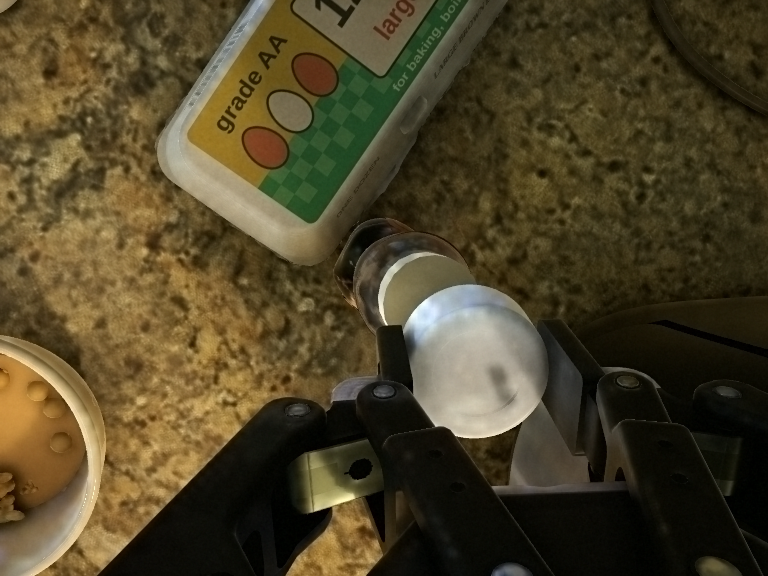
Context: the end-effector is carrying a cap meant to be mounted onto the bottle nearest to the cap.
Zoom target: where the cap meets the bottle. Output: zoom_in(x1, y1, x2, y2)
zoom_in(290, 190, 540, 440)
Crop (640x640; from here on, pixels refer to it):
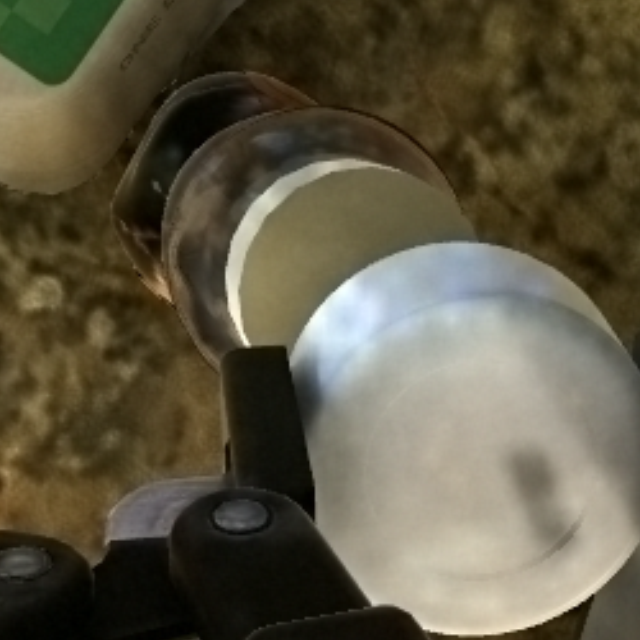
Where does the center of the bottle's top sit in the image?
[364, 294]
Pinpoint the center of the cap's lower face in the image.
[453, 410]
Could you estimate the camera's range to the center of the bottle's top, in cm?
20.8 cm
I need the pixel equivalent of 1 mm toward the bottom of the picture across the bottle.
7.1
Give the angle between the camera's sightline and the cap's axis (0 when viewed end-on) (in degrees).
22°
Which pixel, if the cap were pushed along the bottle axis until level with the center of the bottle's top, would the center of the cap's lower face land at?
[392, 355]
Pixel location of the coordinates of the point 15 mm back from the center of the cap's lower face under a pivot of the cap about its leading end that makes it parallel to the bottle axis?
[489, 442]
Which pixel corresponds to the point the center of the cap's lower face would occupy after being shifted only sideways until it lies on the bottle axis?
[420, 338]
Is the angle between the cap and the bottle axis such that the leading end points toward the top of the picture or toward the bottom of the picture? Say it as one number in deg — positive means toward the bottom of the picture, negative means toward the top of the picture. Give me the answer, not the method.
-6
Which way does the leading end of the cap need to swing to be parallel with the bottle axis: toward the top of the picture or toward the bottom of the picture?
Down
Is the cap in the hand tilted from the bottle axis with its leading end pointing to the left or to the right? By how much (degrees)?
Right, 6°
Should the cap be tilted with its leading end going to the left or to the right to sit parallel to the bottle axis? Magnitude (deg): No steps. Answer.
Left, 6°
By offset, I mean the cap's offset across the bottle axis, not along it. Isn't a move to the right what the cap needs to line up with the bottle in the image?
No
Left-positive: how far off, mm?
-4 mm
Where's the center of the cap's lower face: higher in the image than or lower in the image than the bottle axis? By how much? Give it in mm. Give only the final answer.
Lower, 9 mm
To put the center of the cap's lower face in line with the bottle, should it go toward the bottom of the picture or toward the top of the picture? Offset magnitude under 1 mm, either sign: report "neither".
Up
